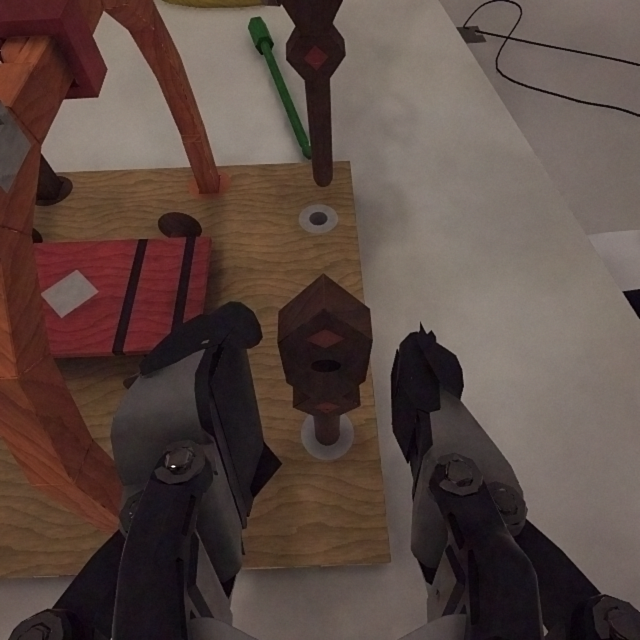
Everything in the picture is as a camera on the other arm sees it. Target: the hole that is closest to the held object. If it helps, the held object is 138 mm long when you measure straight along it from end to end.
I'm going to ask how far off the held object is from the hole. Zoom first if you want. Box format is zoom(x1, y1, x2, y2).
zoom(270, 110, 400, 240)
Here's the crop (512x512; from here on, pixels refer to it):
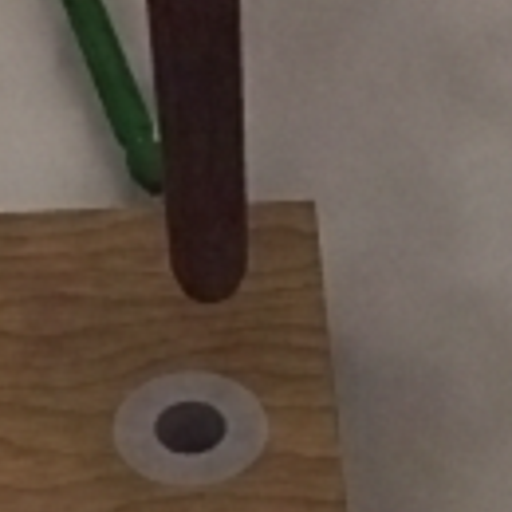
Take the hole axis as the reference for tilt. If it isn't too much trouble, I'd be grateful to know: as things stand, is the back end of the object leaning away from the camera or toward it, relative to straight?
Toward
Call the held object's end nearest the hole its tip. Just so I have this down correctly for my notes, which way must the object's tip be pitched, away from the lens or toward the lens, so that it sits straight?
Toward
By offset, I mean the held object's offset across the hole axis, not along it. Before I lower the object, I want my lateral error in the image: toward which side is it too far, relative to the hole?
The right.
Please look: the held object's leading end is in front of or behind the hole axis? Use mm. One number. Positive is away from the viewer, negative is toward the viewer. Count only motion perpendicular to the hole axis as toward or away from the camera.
0.8
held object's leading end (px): (210,280)
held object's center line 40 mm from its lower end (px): (196,43)
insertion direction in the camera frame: [0.02, 0.51, 0.86]
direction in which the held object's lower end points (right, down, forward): [0.05, 0.41, 0.91]
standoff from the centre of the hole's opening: 28.0 mm
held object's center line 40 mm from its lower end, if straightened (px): (205,19)
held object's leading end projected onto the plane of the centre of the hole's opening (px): (212,423)
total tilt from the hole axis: 6 deg
